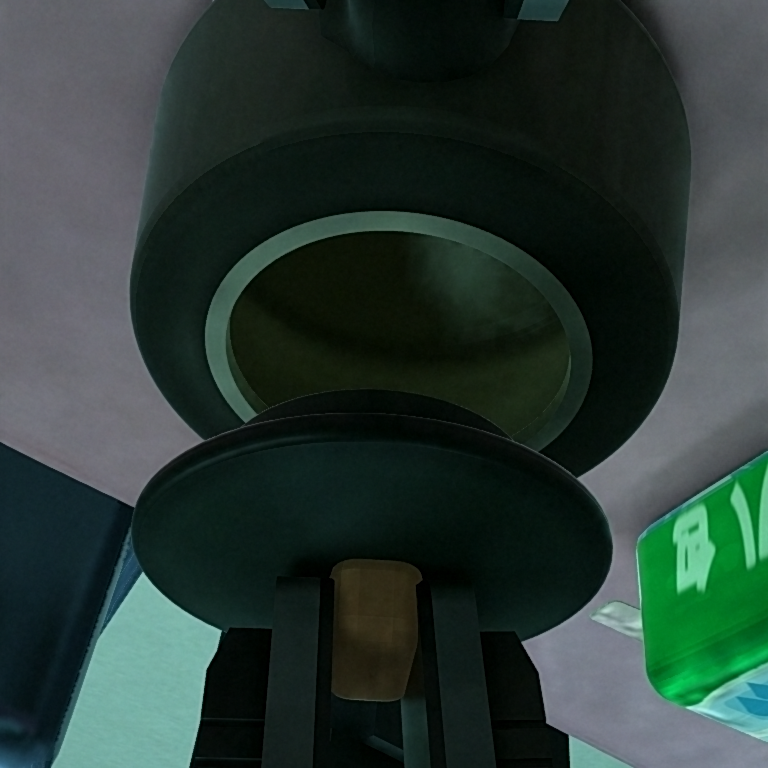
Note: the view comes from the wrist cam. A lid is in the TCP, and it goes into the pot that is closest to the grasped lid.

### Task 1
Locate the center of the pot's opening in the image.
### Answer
[396, 369]
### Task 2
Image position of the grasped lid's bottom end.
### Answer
[375, 482]
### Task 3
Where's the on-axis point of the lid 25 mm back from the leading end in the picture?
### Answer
[366, 660]
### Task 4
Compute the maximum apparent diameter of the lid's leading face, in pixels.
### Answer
309 px
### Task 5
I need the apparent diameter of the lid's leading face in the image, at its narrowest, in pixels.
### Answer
169 px
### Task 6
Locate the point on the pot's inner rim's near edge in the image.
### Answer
[413, 231]
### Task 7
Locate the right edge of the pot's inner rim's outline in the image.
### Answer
[567, 390]
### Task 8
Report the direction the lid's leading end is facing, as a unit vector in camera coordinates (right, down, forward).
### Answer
[0.04, -0.78, 0.62]
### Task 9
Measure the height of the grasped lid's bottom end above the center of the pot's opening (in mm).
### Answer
24.4 mm
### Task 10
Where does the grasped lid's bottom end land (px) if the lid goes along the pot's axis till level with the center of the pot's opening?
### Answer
[391, 357]
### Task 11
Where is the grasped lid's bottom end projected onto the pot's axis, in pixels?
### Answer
[381, 494]
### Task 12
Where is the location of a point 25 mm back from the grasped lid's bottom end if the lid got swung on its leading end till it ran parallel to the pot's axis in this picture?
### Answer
[353, 651]
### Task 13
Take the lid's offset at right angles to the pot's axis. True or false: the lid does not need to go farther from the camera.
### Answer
False
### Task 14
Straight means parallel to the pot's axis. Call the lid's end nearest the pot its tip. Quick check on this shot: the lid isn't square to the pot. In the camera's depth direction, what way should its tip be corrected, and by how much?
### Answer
Away from the camera, 4.4°
